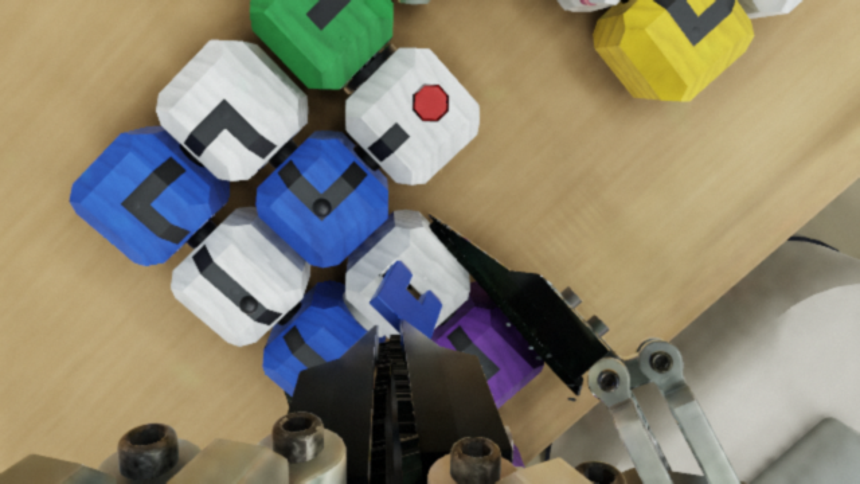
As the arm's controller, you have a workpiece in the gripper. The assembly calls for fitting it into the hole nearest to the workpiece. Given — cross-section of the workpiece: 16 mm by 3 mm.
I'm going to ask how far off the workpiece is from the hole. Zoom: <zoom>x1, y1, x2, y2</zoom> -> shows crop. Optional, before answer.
<zoom>310, 210, 470, 370</zoom>
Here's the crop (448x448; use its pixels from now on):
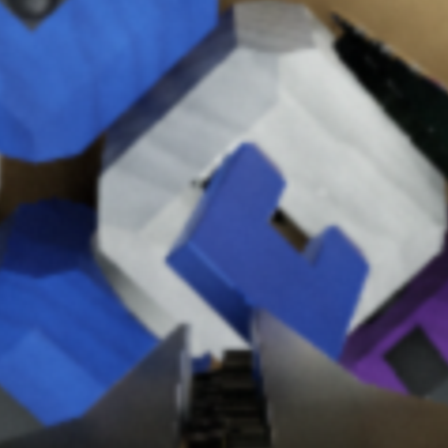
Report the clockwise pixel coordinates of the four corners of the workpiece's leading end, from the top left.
[236, 147], [252, 133], [370, 251], [354, 264]
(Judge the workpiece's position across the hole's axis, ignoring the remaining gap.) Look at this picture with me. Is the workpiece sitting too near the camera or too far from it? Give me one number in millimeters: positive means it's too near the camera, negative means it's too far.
+5.8 mm
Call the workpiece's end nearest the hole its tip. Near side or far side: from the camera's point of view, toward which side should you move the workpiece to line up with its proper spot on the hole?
Far side
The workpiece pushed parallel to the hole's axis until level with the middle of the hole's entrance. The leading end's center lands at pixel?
[298, 170]
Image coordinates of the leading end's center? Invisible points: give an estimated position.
[304, 199]
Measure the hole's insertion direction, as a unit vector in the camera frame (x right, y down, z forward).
[-0.08, -0.27, 0.96]
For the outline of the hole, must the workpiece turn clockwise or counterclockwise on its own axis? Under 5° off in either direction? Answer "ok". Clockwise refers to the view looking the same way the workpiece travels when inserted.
ok
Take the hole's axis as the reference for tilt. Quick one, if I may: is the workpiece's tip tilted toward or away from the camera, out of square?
Toward
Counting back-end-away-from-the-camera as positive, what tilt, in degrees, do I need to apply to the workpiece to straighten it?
-4 degrees
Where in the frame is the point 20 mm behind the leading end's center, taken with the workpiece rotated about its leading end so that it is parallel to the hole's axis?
[320, 284]
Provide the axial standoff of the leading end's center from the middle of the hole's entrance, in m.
0.0081 m
